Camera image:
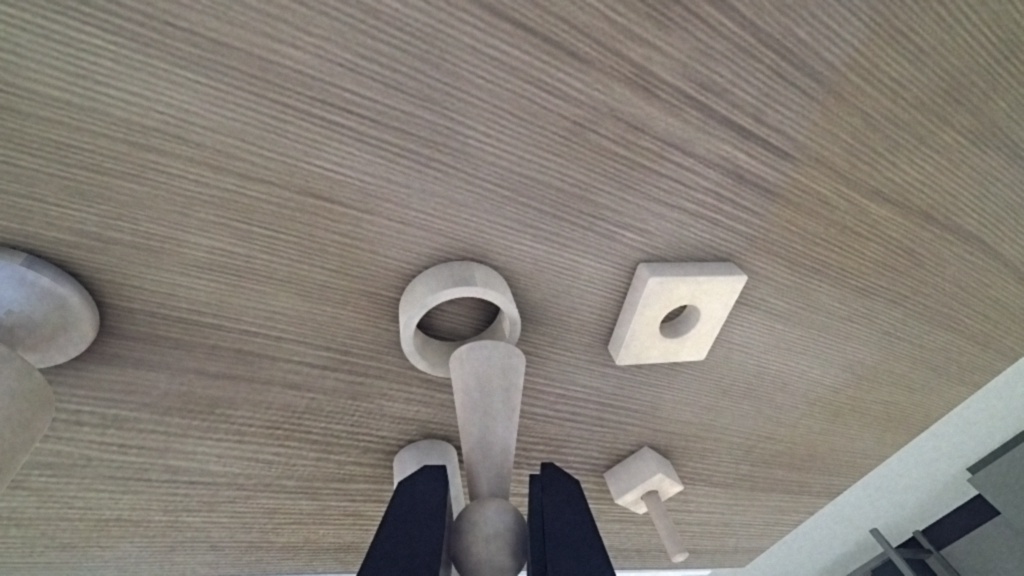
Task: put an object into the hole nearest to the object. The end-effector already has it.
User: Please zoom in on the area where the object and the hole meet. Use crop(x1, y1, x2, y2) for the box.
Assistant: crop(270, 116, 730, 576)
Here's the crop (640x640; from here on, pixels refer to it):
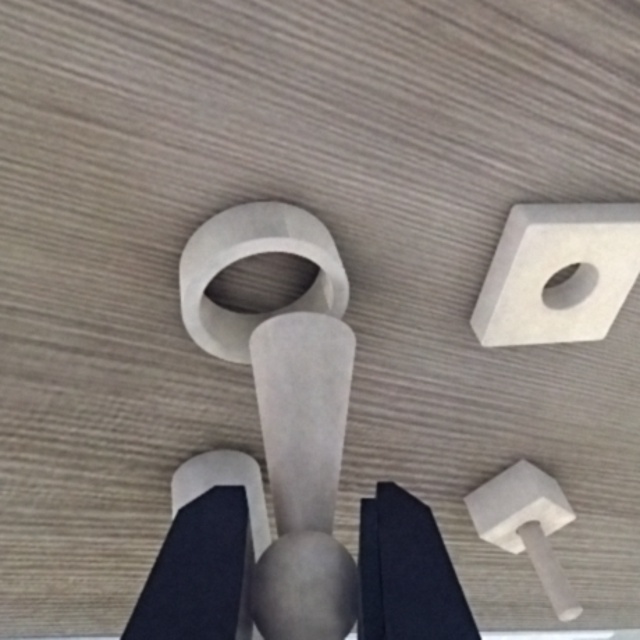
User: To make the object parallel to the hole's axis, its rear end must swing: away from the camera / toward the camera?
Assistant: toward
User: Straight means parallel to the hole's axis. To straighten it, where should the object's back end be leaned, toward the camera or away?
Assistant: It should be leaned toward the camera.
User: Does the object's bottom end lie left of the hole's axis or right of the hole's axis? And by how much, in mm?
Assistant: right, 6.0 mm
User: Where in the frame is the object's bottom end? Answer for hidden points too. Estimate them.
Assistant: (302, 342)
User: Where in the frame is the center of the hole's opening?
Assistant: (268, 306)
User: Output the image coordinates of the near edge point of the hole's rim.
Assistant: (255, 254)
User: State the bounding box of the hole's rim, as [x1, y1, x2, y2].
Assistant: [199, 252, 333, 354]
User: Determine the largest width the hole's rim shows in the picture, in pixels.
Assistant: 136 px
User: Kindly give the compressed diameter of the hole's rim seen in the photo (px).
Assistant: 98 px
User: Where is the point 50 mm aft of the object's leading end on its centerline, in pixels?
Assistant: (305, 578)
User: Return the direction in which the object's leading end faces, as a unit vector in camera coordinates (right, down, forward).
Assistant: [-0.04, -0.73, 0.68]
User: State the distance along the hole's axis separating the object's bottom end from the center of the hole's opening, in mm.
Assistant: 13.8 mm
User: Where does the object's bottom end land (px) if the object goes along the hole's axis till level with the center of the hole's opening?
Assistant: (292, 302)
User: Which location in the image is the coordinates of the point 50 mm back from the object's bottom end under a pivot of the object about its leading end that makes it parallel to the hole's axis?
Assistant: (356, 550)
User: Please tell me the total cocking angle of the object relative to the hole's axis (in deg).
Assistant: 15 deg
